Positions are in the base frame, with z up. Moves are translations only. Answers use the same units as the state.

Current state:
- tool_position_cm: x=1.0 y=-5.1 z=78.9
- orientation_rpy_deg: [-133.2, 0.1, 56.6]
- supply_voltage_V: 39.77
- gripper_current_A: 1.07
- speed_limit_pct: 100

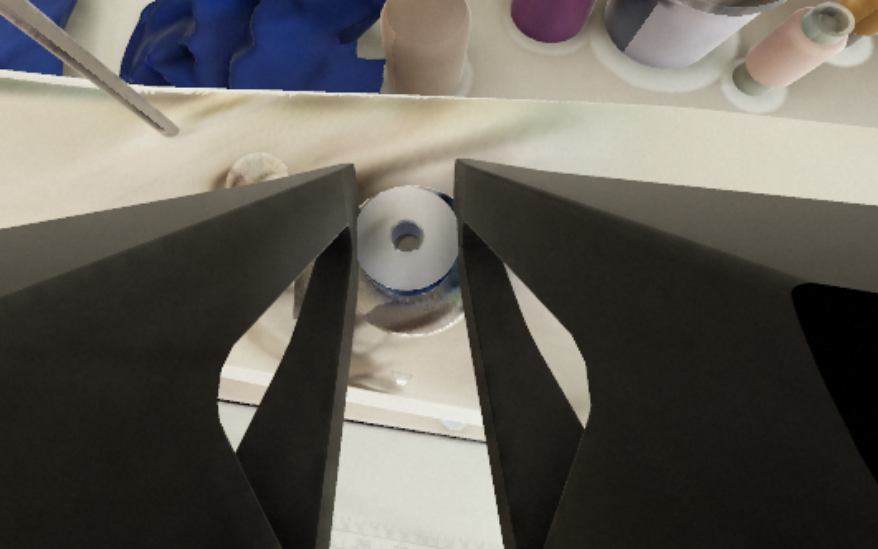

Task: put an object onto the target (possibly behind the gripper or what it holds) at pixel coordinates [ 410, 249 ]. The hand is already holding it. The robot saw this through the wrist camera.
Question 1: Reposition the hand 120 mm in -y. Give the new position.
x=1.0 y=-17.1 z=78.9
